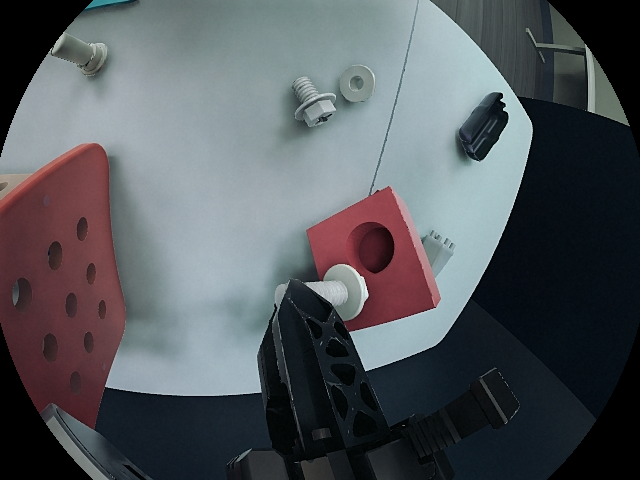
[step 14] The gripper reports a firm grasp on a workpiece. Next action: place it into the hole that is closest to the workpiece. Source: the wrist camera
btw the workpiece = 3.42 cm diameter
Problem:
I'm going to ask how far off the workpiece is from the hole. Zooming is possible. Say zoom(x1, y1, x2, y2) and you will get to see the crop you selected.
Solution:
zoom(240, 170, 470, 400)
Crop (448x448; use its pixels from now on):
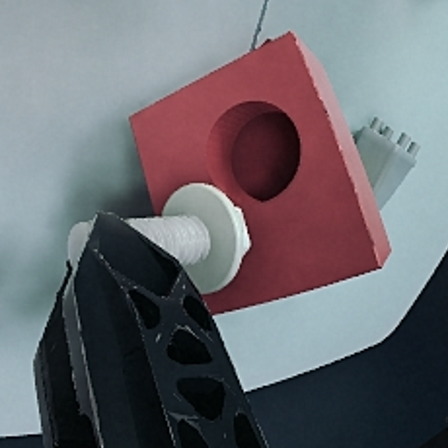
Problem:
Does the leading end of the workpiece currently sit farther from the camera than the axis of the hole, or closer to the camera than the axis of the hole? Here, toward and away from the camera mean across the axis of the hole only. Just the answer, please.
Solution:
Farther
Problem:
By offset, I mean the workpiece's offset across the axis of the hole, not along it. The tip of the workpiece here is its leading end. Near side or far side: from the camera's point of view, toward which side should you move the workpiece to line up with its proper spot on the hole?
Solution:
Near side
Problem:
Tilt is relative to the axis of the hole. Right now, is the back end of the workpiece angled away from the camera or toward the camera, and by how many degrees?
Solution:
Away from the camera, 15 degrees
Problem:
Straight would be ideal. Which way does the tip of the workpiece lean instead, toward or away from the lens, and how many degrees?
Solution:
Toward the lens, 15°
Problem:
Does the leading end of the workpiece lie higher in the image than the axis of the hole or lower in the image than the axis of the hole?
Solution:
Lower
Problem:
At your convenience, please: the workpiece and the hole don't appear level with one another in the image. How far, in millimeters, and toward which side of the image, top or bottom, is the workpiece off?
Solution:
Toward the bottom, 28.4 mm
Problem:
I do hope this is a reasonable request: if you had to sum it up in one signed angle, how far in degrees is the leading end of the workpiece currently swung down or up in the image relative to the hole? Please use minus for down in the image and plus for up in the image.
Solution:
+2°
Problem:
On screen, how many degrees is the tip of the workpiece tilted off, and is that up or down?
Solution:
2°, up
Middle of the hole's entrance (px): (251, 151)
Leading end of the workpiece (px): (223, 235)
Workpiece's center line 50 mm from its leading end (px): (92, 250)
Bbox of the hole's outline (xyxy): [205, 100, 300, 203]
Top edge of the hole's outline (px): (251, 100)
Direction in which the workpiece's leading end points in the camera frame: [0.75, 0.07, 0.65]
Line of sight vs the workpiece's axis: 41 degrees
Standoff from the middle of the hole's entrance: 11.1 mm
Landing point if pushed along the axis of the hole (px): (236, 233)
